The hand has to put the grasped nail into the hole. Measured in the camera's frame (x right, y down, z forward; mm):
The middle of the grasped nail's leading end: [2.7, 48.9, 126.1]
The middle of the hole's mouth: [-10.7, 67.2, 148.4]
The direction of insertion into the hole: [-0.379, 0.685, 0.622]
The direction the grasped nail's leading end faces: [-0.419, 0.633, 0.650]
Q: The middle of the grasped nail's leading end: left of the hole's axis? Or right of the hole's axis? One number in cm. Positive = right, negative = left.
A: 0.1
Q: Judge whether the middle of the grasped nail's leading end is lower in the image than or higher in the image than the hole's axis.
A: Lower
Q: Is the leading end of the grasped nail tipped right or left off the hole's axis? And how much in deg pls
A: Left, 3°
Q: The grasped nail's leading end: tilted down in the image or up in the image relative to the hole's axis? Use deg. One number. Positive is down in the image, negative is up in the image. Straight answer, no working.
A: -3
